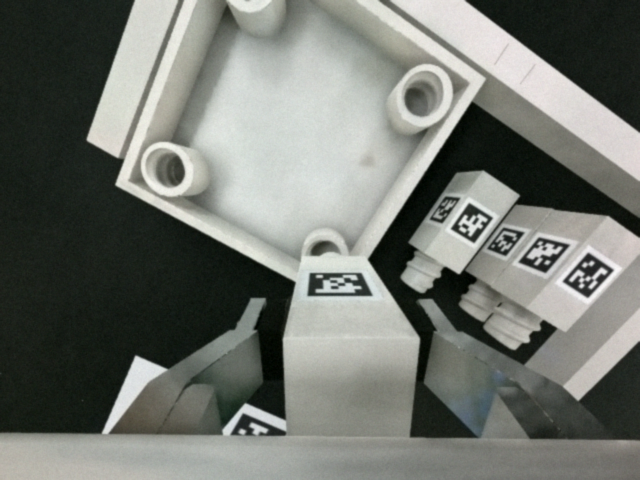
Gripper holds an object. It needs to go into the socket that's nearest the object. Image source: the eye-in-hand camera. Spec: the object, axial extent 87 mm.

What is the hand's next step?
Shift the object 3.6 mm left and 1.3 mm to the near side. Then slide it straight in.

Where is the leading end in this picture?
(330,267)

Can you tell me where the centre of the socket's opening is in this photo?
(323,256)

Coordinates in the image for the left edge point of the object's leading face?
(313,269)

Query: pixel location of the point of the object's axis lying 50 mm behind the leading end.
(337,311)

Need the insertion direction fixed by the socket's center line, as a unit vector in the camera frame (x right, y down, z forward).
[0.00, -0.23, 0.97]

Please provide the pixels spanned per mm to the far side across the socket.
1.4

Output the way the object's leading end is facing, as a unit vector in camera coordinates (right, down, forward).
[-0.01, -0.22, 0.98]

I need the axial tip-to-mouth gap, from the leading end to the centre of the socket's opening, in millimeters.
18.8 mm

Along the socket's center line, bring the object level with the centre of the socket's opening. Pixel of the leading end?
(329,258)

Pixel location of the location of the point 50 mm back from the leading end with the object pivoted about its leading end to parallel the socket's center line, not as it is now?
(336,312)
